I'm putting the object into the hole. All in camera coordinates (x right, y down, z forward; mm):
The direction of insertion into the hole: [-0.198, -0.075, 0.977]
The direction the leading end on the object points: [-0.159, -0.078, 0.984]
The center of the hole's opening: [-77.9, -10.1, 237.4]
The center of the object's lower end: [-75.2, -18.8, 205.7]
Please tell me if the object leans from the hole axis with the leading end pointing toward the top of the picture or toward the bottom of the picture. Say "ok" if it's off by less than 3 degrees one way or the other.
ok
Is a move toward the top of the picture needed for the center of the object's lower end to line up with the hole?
No
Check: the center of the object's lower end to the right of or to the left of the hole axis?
Left
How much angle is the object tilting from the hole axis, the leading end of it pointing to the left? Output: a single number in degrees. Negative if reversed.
-2
